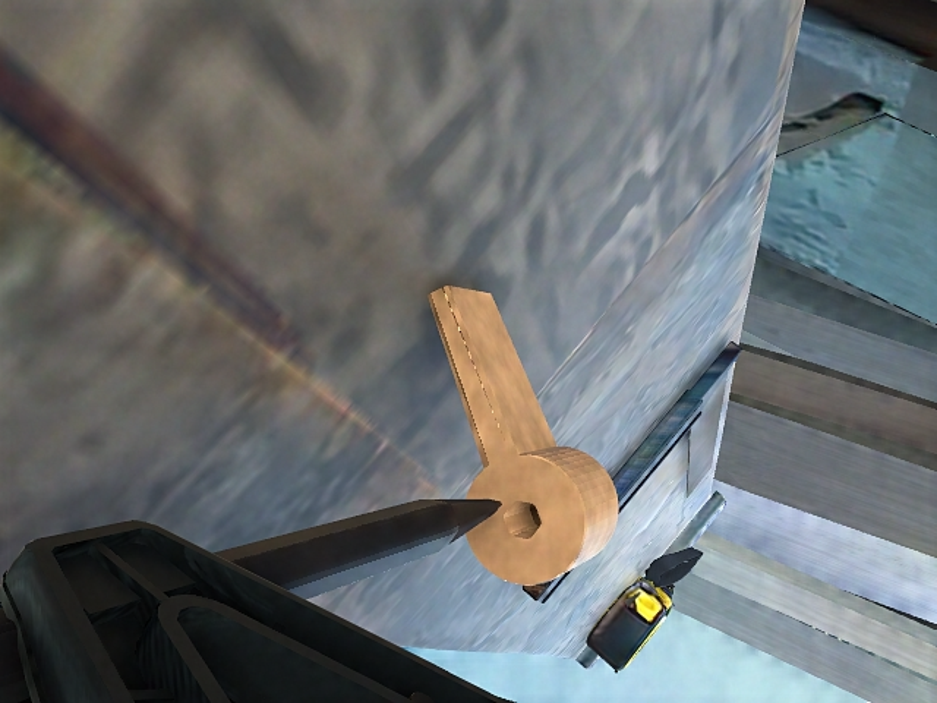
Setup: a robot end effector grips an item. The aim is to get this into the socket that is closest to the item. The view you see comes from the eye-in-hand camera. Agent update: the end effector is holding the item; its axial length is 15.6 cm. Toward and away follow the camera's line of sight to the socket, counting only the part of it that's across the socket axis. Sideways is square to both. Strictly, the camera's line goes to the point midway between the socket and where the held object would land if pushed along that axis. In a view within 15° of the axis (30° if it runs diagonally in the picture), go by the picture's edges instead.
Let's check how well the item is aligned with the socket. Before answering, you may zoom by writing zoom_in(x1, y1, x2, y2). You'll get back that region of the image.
zoom_in(390, 430, 570, 610)
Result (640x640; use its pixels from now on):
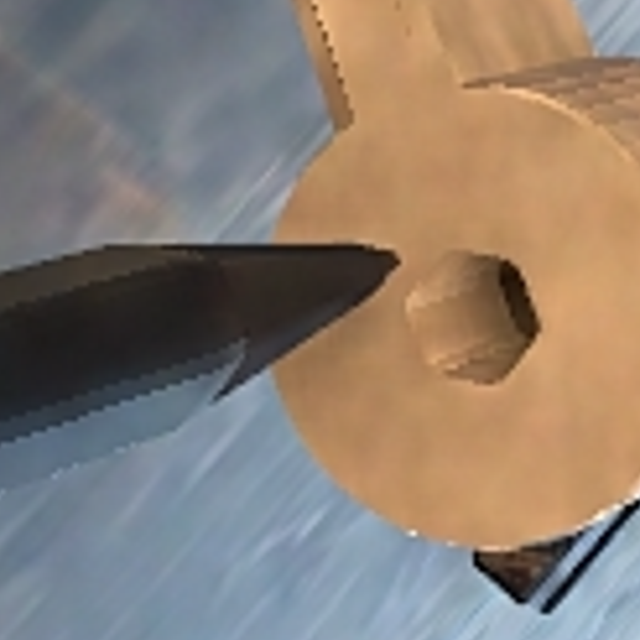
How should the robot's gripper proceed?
Tilt the item's tail end 4 degrees toward the viewer, pivoting on its leading end. Shift the item 3 mm toward the bottom of the picture and 2 mm toward the viewer. Then push it straight in.
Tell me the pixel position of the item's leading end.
(390, 260)
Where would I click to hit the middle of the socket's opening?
(472, 317)
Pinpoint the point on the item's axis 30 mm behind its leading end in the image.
(39, 369)
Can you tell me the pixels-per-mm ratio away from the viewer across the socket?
21.5
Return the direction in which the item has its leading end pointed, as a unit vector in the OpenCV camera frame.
[0.45, 0.00, 0.90]
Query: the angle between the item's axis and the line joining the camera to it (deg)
26 degrees
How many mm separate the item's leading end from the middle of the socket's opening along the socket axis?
2 mm
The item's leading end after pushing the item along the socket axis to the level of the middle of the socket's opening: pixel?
(409, 254)
